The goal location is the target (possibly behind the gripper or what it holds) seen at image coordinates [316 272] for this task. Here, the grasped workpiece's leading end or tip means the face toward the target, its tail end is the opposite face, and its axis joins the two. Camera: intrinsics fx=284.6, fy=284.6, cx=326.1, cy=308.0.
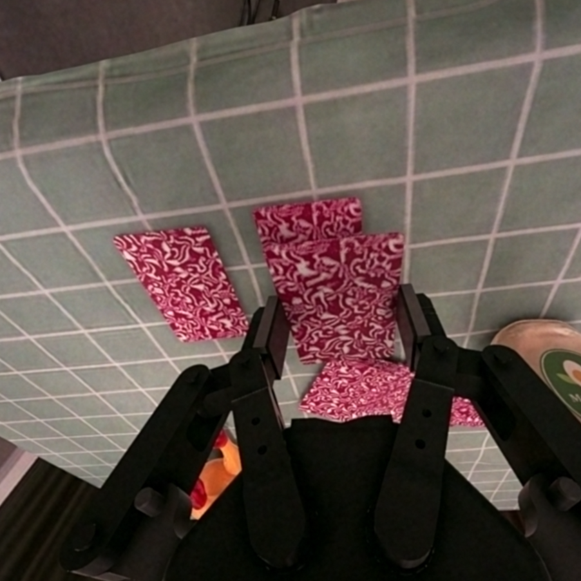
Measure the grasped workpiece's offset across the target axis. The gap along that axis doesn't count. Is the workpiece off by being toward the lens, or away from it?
Toward the lens, 2.1 mm.
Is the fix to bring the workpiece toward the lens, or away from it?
Away from the lens, 2.1 mm.
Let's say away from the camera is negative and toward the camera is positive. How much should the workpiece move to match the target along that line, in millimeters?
-2.1 mm
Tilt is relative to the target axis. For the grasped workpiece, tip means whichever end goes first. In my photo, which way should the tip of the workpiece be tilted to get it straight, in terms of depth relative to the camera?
Away from the camera
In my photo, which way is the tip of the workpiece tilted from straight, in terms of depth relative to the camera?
Toward the camera
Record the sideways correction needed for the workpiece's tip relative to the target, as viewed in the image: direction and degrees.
Right, 2°
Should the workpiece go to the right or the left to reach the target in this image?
The left
